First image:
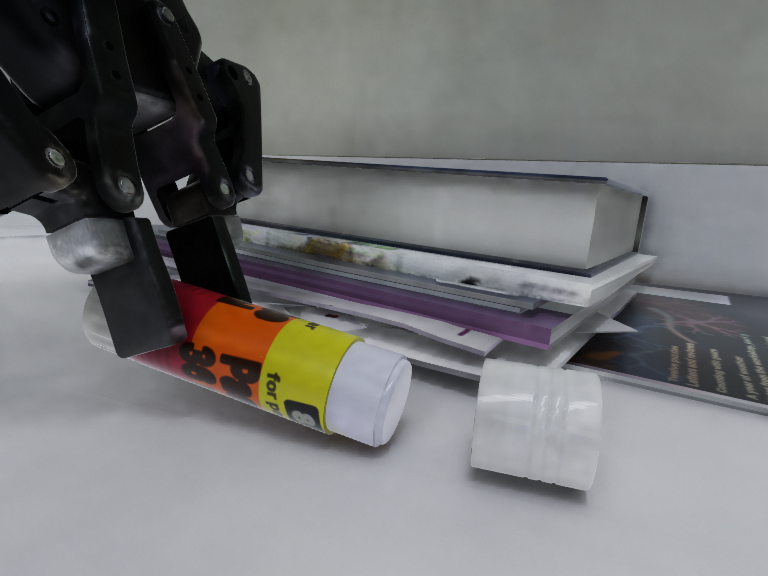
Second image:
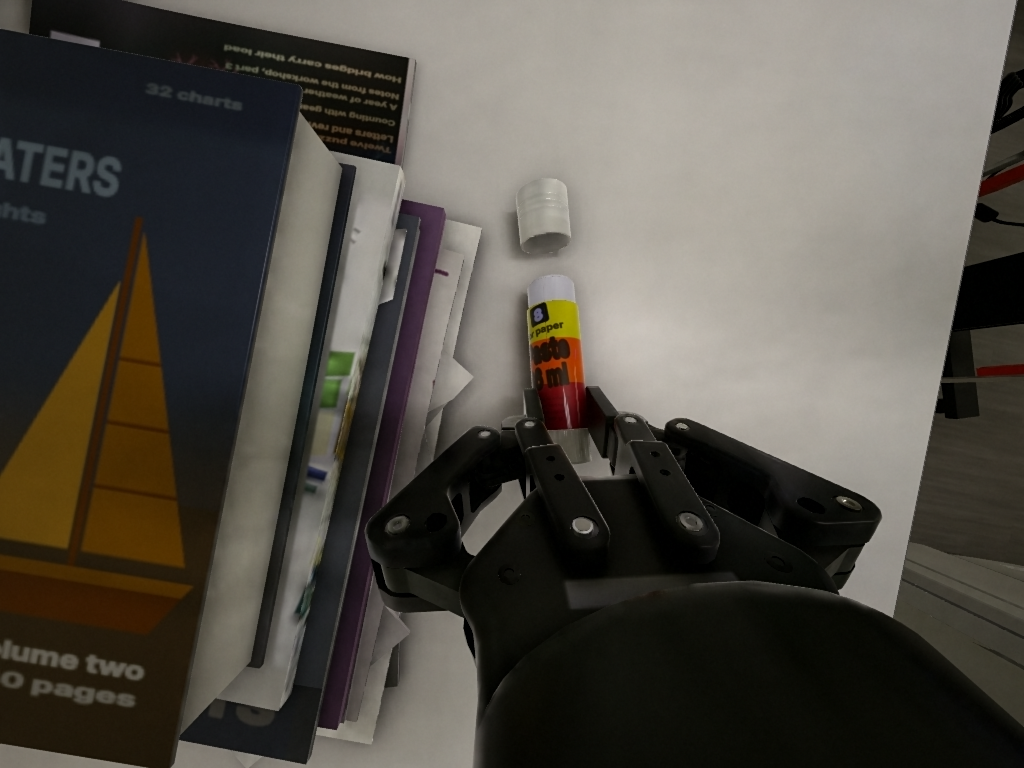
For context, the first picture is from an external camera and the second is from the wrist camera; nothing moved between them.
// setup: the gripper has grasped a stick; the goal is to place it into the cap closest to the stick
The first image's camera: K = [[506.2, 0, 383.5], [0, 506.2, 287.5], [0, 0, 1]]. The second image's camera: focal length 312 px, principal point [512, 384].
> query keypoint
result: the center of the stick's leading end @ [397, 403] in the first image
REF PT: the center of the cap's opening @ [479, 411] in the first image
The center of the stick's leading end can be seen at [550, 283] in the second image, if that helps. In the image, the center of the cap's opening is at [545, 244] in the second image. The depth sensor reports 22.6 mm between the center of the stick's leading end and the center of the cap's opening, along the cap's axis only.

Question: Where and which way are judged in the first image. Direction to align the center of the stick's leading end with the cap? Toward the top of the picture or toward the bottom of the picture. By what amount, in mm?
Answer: 1.7 mm up
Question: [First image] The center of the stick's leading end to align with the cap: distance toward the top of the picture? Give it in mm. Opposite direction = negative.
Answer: 1.7
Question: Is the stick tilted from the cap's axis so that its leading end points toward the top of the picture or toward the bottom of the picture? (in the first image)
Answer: down
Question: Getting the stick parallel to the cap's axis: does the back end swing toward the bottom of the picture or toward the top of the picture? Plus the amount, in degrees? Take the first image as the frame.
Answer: 8° down
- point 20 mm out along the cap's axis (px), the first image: [407, 398]
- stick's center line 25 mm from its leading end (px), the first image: [319, 376]
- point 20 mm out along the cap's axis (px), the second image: [548, 278]
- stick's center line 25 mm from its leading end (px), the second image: [553, 325]
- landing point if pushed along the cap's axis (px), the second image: [546, 245]
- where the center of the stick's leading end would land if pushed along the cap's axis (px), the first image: [478, 417]
